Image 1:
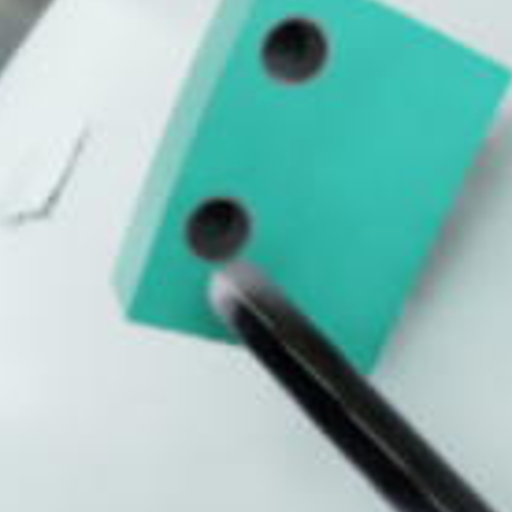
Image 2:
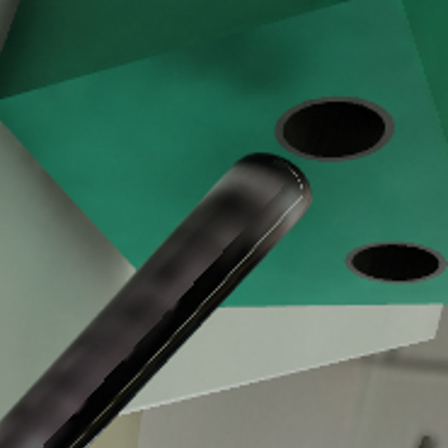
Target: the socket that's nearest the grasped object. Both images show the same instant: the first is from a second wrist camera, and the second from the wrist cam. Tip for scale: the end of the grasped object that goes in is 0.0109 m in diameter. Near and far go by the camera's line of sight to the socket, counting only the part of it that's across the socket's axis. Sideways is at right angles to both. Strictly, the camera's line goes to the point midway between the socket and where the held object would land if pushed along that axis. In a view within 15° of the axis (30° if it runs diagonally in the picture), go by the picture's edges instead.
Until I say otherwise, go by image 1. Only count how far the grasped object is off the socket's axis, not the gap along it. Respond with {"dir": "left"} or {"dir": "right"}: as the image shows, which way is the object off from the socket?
{"dir": "left"}
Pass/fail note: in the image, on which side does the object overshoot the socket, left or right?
Left
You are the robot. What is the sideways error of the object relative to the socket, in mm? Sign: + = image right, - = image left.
-1.7 mm
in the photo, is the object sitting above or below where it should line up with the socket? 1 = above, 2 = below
2
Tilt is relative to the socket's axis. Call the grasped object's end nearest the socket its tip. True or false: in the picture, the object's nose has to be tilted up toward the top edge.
False
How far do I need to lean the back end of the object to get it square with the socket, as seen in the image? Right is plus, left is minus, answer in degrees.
-13°
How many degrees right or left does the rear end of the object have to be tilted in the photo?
13° left.
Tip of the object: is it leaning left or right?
Left.
